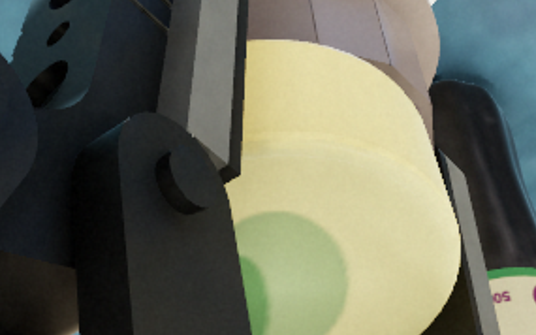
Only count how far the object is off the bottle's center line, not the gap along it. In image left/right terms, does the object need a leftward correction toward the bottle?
No

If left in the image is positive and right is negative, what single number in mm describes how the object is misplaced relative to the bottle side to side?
+4.5 mm

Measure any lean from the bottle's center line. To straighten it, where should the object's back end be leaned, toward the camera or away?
It should be leaned away from the camera.

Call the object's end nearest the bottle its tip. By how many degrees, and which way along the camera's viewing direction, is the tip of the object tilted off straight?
7° away from the camera

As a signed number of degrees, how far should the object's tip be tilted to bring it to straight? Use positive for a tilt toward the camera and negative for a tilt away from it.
+7°
